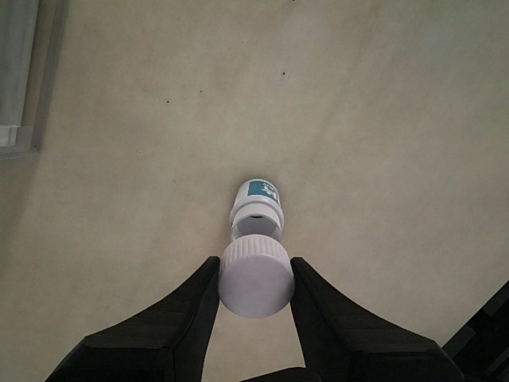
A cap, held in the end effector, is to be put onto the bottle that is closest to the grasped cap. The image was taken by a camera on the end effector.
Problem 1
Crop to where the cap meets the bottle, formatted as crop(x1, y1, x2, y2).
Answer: crop(190, 170, 320, 300)
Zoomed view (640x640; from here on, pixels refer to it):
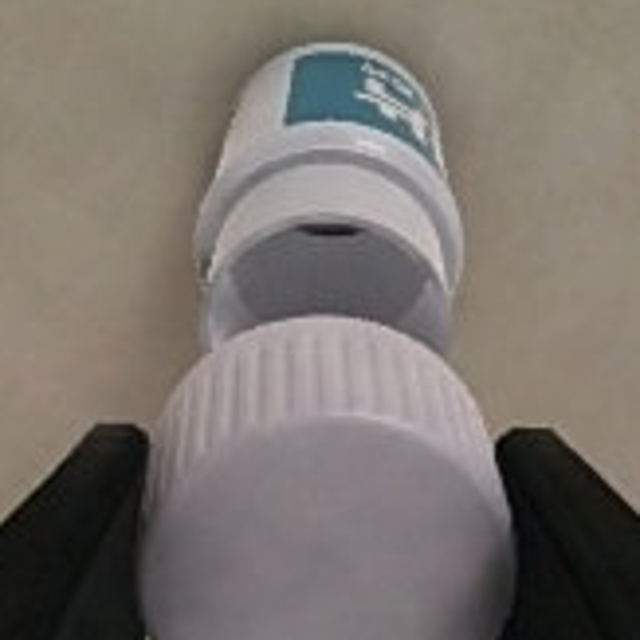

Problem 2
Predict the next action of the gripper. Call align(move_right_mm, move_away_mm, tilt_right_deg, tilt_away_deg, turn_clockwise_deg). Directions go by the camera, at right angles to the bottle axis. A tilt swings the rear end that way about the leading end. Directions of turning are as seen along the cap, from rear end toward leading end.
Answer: align(0.1, -5.2, -4, 1, 0)
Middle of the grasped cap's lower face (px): (319, 465)
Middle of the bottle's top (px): (325, 330)
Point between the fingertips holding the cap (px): (320, 504)
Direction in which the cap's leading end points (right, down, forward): [-0.04, -0.28, 0.96]
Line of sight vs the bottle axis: 29.1°
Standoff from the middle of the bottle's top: 1.96 cm
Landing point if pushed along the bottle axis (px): (323, 368)
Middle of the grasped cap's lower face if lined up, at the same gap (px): (322, 423)
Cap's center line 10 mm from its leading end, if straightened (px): (316, 528)
